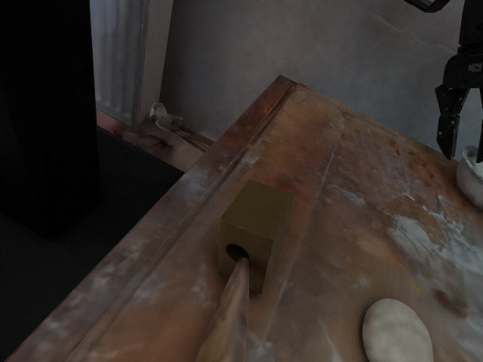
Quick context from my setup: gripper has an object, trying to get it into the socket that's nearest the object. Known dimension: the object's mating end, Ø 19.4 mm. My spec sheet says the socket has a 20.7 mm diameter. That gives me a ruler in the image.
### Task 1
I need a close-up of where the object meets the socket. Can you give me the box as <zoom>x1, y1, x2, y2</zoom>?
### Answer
<zoom>190, 230, 300, 340</zoom>
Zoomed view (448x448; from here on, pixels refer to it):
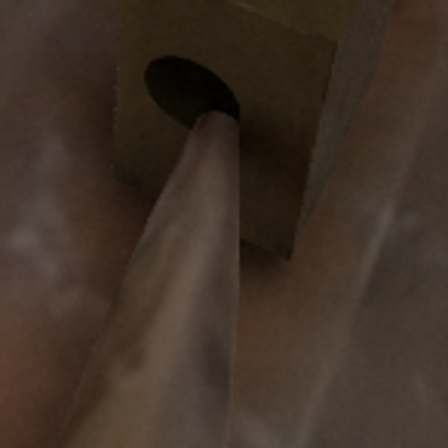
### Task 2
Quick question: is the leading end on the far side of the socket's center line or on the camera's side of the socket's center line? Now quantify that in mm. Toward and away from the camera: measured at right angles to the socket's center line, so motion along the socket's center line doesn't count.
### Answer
Far side, 1.5 mm
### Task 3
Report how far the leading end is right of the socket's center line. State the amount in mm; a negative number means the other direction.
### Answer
+7.0
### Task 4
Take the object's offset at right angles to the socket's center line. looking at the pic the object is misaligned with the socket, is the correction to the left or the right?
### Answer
to the left
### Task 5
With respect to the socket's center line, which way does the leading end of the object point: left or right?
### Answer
Left
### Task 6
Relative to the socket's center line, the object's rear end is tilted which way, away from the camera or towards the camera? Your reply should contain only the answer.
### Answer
Towards
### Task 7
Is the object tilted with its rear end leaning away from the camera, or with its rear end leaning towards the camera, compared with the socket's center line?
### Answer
Towards
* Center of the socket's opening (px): (191, 95)
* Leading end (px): (219, 120)
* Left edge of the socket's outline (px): (146, 67)
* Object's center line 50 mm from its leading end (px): (166, 347)
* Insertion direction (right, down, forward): [0.43, -0.55, 0.72]
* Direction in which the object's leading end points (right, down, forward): [0.18, -0.50, 0.85]
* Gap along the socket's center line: 0.4 mm
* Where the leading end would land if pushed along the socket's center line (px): (220, 118)
